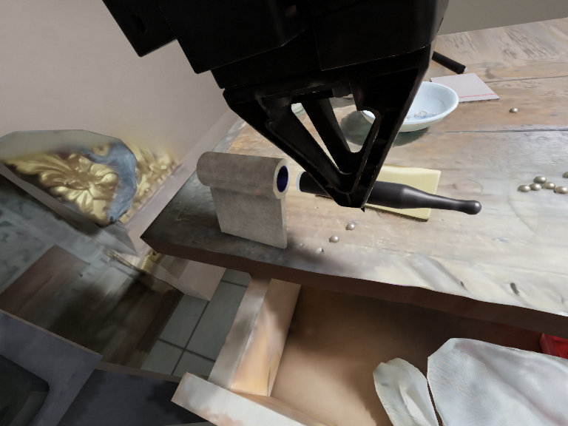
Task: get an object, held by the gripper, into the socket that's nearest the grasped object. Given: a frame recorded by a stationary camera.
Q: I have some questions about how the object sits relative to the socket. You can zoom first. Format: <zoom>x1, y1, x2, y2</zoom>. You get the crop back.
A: <zoom>250, 120, 350, 220</zoom>
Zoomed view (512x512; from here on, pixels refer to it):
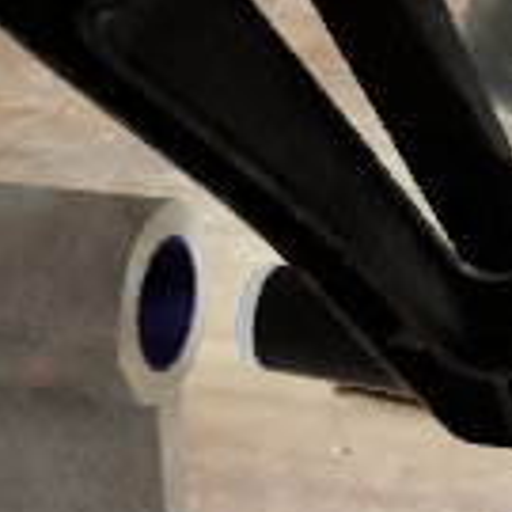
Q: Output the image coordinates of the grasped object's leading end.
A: (250, 314)
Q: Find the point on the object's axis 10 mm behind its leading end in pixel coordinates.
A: (326, 325)
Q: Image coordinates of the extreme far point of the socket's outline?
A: (193, 307)
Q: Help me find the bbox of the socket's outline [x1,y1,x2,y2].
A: [139, 241, 194, 366]
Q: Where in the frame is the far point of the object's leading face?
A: (271, 316)
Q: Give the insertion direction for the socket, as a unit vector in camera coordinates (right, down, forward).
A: [-0.90, -0.18, 0.40]
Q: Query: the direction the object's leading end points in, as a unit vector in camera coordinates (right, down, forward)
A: [-0.86, -0.20, 0.47]
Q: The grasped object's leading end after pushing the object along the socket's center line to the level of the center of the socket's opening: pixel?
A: (166, 302)
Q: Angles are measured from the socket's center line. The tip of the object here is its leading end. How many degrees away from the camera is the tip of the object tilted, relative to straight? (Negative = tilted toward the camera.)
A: 5°
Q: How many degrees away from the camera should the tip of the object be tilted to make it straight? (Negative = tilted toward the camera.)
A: -5°
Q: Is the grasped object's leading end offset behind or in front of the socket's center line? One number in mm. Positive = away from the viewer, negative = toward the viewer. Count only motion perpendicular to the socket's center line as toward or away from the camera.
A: -0.6
